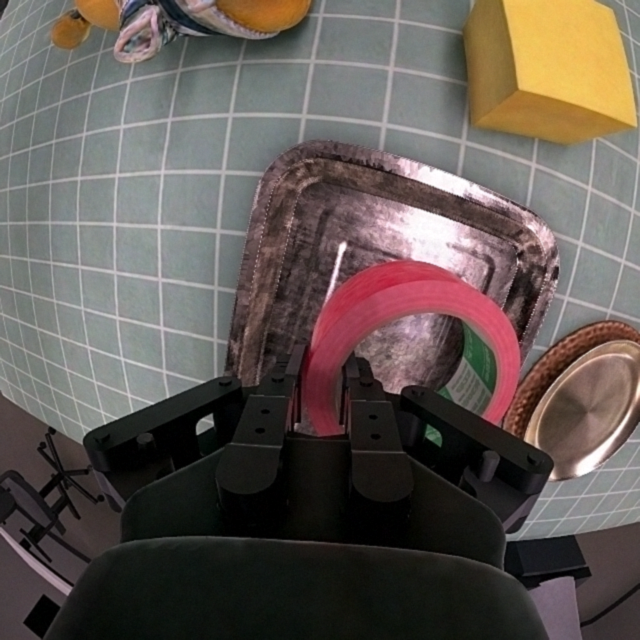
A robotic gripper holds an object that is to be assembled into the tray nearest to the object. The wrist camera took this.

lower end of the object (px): (402, 351)
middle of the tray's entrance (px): (369, 378)
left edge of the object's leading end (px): (311, 362)
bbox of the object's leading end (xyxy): [311, 259, 484, 423]
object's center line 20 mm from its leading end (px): (409, 368)
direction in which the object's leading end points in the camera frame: [0.04, -0.35, 0.93]
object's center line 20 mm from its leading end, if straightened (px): (405, 367)
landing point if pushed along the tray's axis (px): (400, 343)

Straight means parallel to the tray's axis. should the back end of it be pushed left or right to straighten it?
left

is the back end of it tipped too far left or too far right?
right

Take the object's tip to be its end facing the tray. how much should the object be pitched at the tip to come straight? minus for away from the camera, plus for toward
-2°

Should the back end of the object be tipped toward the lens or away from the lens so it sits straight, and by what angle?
Toward the lens, 2°

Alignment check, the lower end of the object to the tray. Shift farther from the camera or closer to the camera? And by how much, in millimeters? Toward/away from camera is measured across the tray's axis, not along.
21.6 mm farther
